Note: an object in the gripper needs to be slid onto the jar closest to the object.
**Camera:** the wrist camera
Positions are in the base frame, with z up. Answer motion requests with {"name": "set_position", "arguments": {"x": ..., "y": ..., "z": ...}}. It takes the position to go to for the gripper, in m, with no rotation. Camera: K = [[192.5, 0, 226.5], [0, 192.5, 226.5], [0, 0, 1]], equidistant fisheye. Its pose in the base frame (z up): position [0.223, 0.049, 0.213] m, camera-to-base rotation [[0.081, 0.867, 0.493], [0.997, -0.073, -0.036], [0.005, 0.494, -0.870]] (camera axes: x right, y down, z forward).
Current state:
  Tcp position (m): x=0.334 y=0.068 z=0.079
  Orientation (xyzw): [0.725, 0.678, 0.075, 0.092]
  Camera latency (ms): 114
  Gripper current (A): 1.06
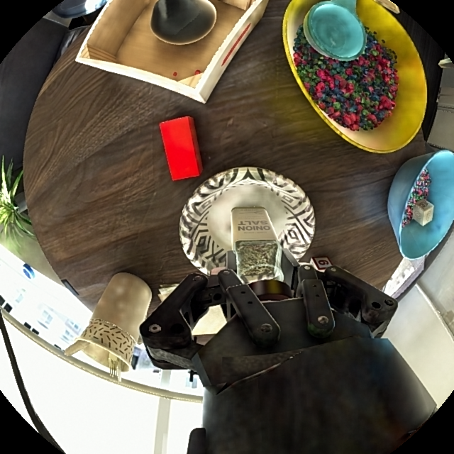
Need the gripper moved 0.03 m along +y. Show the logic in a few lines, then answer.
Now at x=0.334 y=0.068 z=0.079
Move by x=0.000 y=0.030 z=0.000
x: 0.334 + 0.000 = 0.334
y: 0.068 + 0.030 = 0.098
z: 0.079 + 0.000 = 0.079
=> {"name": "set_position", "arguments": {"x": 0.334, "y": 0.098, "z": 0.079}}
